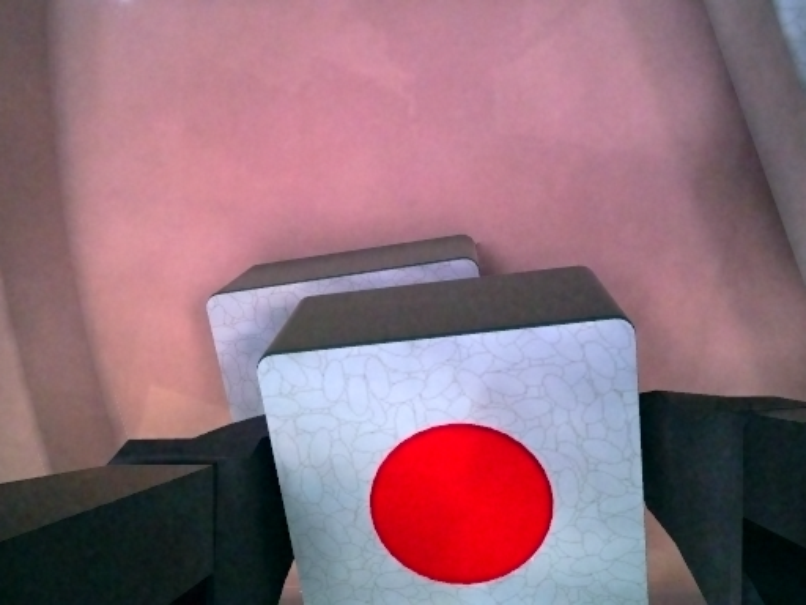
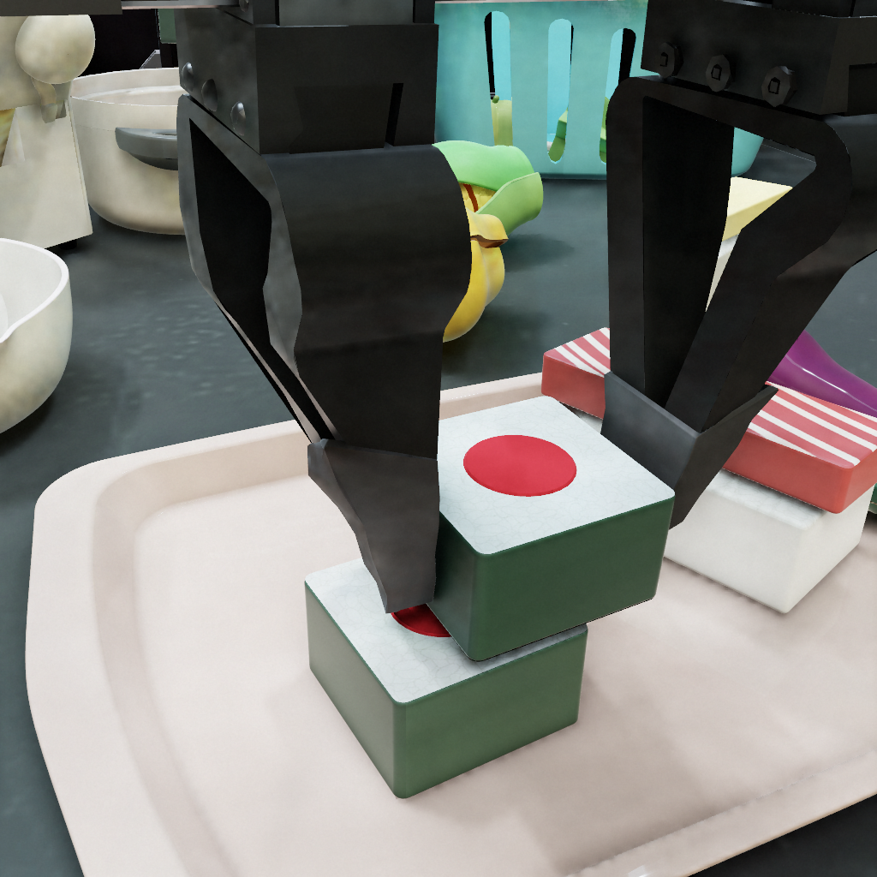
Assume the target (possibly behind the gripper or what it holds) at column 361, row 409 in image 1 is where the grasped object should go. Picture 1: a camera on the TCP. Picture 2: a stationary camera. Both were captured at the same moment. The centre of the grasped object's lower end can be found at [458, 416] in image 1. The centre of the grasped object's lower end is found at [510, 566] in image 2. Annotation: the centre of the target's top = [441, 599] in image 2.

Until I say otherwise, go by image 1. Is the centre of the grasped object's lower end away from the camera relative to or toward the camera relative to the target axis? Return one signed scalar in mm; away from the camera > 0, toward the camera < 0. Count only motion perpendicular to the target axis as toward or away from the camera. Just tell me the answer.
-2.5
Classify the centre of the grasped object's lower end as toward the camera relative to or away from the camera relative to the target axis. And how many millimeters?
2.5 mm toward
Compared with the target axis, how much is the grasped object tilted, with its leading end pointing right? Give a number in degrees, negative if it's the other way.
-1
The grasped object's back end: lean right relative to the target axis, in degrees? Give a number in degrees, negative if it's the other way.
1
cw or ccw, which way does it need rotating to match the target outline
ccw
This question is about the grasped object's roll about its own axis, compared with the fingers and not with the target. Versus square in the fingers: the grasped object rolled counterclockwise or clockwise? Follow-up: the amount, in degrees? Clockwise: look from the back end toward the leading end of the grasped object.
2 degrees counterclockwise
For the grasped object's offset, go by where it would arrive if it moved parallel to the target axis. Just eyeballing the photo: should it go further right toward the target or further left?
It should go further left.
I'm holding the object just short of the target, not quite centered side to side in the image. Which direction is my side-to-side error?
Rightward.
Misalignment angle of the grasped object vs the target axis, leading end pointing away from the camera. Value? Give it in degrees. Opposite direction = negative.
-3
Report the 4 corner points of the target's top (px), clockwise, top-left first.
[199, 295], [479, 254], [515, 518], [257, 546]
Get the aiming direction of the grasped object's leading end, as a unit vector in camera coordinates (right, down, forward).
[0.06, -0.29, 0.96]
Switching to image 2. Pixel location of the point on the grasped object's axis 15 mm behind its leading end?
[516, 495]
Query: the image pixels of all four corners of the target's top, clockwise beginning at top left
[299, 574], [475, 519], [595, 627], [397, 706]
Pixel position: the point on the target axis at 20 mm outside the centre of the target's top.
[444, 501]
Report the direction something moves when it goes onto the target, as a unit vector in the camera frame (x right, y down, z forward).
[-0.02, 0.88, 0.47]
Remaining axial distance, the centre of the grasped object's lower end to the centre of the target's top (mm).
3.4 mm
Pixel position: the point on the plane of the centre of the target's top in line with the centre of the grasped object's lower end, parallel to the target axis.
[509, 581]
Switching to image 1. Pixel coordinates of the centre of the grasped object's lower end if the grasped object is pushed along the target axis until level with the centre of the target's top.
[458, 406]
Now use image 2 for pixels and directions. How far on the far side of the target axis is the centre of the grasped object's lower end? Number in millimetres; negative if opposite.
6.1
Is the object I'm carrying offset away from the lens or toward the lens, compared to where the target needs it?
It's offset away from the lens.
